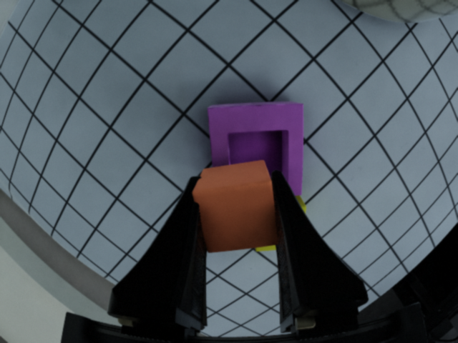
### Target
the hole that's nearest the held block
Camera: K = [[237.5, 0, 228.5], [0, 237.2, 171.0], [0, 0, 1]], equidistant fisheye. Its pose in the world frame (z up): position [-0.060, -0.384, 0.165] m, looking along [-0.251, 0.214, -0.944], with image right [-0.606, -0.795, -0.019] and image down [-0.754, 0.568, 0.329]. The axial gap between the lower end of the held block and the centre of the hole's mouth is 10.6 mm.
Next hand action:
Roll the held block 6° clockwise, as seen from its tail end. Move the held block 15.2 mm to the right and 13.0 mm nearer to the camera. Then push it straight in.

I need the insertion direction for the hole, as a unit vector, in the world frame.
[0.00, 0.00, -1.00]

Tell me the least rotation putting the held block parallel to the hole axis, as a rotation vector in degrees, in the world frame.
[1, -2, 0]

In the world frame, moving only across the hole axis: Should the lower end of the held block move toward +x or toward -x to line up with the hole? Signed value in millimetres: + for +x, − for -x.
+4.8

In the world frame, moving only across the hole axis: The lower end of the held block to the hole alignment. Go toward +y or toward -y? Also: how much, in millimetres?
-y, 19.4 mm

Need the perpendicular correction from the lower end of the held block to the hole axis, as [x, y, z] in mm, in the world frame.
[4.8, -19.4, 0.0]

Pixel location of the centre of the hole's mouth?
[259, 160]

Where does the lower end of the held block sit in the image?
[237, 191]

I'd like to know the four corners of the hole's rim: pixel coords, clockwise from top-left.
[226, 132], [288, 129], [288, 185], [230, 189]

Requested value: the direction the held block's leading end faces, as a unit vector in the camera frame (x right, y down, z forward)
[0.05, -0.31, 0.95]

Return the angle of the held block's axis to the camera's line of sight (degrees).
23°

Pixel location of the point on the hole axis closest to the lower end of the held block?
[261, 165]

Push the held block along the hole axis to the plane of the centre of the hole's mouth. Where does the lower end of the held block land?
[237, 184]

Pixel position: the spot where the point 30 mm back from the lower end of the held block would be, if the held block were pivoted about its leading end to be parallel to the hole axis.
[238, 218]
